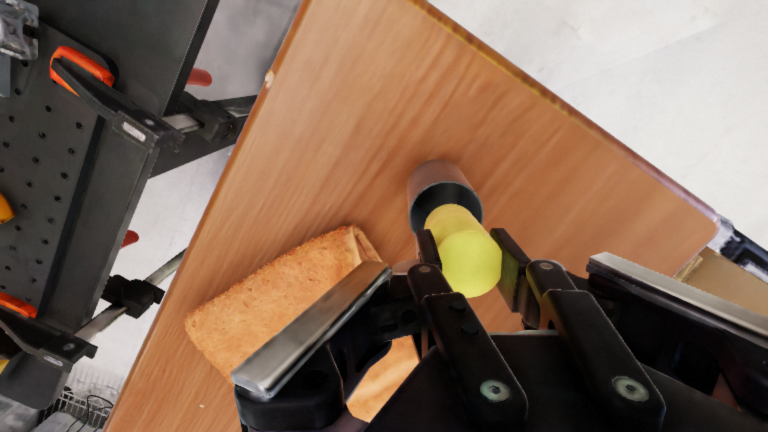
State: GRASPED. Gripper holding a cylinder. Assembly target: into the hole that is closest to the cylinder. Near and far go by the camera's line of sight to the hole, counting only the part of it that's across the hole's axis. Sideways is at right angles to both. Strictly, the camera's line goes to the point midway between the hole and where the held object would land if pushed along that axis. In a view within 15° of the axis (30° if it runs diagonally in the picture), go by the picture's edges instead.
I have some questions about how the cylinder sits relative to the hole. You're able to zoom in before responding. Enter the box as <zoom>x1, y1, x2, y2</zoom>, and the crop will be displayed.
<zoom>360, 120, 550, 310</zoom>
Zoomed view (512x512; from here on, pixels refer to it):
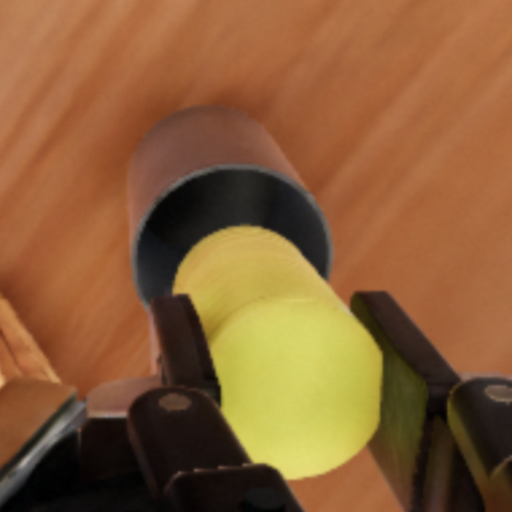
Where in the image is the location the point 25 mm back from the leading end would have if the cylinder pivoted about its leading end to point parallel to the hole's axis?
(259, 344)
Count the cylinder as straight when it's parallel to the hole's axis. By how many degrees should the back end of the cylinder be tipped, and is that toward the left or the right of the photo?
2°, toward the left.
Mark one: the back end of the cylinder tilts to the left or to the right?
right
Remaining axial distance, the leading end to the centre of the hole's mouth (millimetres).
4.8 mm
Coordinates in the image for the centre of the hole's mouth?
(231, 260)
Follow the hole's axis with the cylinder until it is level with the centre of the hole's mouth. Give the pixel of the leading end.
(239, 284)
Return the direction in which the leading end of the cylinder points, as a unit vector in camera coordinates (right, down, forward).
[0.05, -0.23, 0.97]
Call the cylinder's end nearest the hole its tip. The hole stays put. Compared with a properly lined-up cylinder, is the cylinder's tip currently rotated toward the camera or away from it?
The tip is rotated 8° away from the camera.
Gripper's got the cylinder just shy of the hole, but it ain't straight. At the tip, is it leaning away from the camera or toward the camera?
Away
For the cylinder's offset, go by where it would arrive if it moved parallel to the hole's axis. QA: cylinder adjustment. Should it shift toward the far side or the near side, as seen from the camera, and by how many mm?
Near side, 5.9 mm
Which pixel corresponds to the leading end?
(242, 292)
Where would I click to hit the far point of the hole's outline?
(258, 342)
